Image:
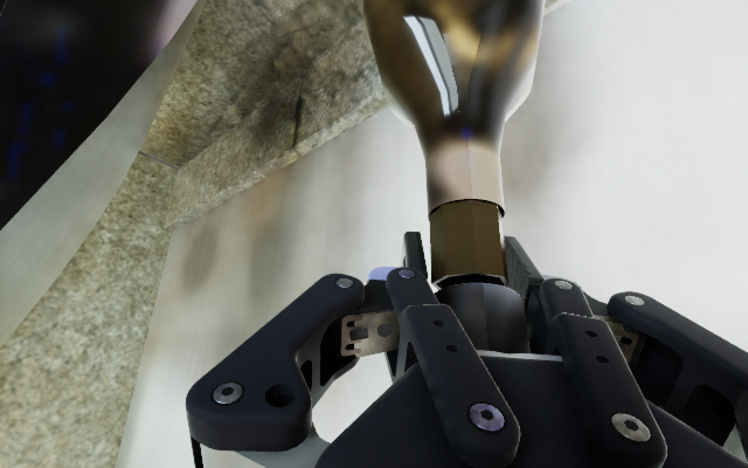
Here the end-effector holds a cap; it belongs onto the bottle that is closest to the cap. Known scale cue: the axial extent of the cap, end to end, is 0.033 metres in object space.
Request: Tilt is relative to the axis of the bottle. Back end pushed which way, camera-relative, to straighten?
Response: Away from the camera.
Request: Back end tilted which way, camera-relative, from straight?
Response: Toward the camera.
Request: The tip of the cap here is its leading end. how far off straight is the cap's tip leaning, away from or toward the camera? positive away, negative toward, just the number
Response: +9°
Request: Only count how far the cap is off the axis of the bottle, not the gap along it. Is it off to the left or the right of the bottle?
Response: right
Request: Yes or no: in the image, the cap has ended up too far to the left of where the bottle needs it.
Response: No
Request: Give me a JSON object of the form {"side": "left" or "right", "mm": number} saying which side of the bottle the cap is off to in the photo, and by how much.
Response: {"side": "right", "mm": 1}
